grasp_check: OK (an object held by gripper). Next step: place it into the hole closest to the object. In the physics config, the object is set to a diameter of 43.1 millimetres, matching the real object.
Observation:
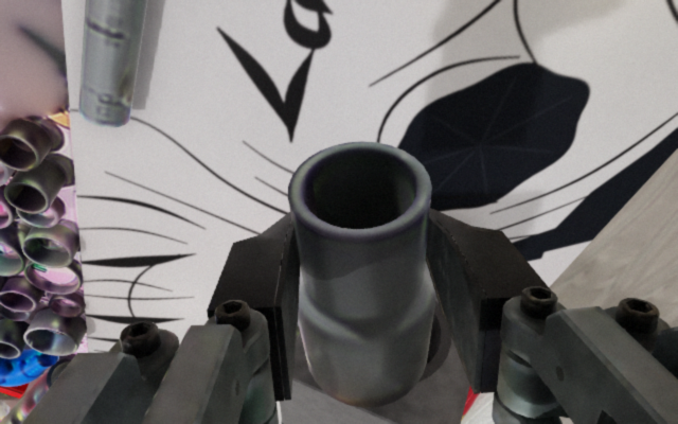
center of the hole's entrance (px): (387, 327)
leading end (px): (366, 346)
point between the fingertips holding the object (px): (358, 217)
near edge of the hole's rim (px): (381, 375)
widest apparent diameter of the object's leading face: 122 px
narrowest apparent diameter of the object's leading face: 111 px
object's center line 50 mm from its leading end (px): (362, 260)
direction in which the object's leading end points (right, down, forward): [0.07, 0.69, 0.72]
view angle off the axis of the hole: 35 degrees

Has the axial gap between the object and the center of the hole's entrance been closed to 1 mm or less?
no
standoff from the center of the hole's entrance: 28.7 mm
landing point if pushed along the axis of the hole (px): (361, 386)
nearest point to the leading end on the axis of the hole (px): (394, 285)

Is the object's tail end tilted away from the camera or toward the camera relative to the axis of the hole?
toward

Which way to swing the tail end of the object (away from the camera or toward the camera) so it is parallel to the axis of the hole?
away

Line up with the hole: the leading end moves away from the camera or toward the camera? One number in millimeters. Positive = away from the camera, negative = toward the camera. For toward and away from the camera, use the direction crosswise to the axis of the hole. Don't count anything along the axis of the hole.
30.0

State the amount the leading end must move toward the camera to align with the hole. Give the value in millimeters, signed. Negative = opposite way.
-30.0

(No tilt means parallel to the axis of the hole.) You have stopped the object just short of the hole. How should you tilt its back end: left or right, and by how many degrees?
Right, 4°

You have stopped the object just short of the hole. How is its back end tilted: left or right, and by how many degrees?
Left, 4°
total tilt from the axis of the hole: 7 degrees
